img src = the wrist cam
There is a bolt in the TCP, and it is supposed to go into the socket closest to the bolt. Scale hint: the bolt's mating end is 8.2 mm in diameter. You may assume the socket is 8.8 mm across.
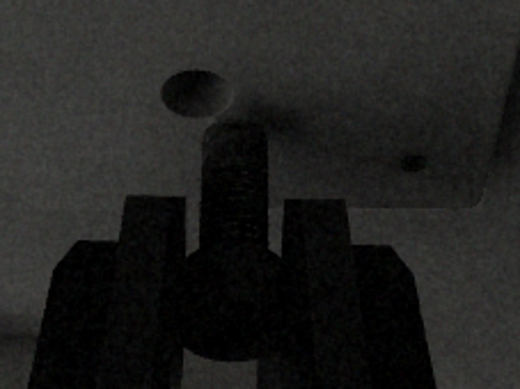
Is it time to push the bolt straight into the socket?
Not yet. Shift the bolt 4.9 mm to the left and 3.3 mm nearer to the camera. Then guide it straight in.
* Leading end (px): (235, 139)
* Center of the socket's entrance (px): (197, 95)
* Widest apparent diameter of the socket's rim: 70 px
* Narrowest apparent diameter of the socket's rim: 47 px
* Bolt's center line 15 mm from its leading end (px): (234, 236)
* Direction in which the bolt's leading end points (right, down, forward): [-0.02, -0.71, 0.71]
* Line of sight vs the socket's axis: 48°
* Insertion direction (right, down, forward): [-0.02, -0.71, 0.71]
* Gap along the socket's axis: 4.4 mm
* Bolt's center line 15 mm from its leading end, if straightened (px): (234, 235)
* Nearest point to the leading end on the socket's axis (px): (196, 121)
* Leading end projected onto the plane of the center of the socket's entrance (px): (235, 113)
